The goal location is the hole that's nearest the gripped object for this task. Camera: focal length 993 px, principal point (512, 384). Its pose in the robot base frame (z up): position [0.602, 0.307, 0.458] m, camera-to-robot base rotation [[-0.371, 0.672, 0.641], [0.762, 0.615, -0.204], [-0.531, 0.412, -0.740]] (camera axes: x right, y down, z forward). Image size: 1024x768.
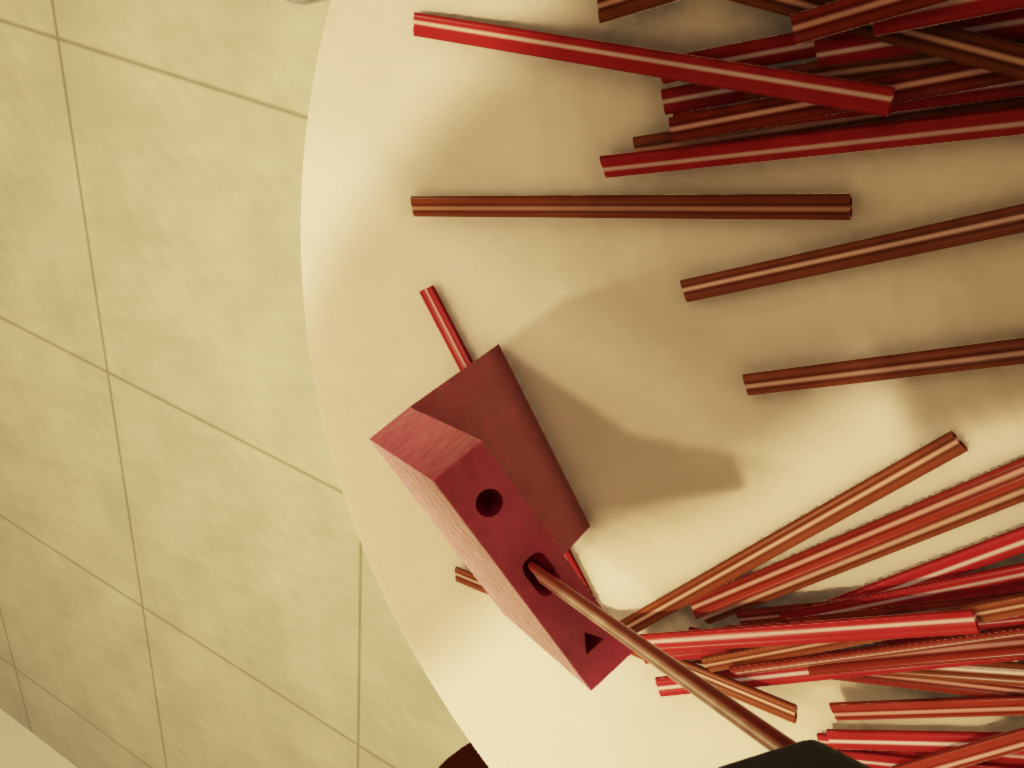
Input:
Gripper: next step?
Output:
Tilt the gripped object's rear end 5° right and 4° down in the image, pivoting on its leading end. Move the gripped object 4 mm right and 3 mm down in the image. Then slide it straight in.
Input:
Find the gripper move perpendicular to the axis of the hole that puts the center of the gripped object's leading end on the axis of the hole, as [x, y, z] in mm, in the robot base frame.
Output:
[1.6, 4.4, -2.4]
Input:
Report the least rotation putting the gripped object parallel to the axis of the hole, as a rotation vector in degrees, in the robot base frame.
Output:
[-4, -1, -5]
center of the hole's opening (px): (541, 574)
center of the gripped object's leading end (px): (537, 573)
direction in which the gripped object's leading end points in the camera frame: [-0.29, -0.04, 0.96]
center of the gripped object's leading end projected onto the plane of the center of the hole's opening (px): (524, 563)
